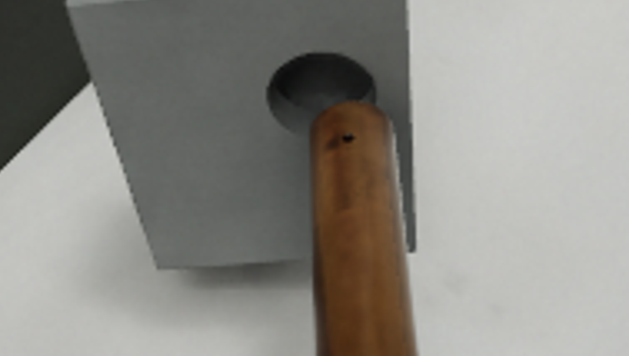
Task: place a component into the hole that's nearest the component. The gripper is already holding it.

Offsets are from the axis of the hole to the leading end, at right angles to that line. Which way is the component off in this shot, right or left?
It's off to the right.

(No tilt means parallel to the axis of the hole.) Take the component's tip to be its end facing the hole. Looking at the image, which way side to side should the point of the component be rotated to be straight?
Right

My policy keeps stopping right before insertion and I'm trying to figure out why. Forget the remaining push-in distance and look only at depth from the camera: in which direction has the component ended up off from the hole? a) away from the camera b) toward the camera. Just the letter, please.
a
